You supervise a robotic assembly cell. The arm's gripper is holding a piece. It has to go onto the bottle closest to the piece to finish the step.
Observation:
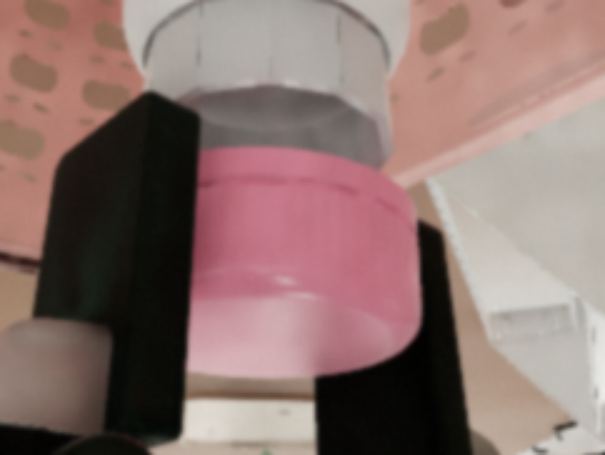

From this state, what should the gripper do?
Shift the piece 3 mm to the near side. Then slide it straight on.
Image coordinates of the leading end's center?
(265, 222)
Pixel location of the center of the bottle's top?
(267, 153)
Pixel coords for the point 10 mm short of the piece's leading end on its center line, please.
(262, 293)
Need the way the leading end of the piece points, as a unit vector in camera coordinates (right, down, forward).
[0.01, -0.88, 0.48]
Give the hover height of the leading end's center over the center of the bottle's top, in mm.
9
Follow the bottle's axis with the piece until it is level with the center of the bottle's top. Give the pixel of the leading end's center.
(265, 165)
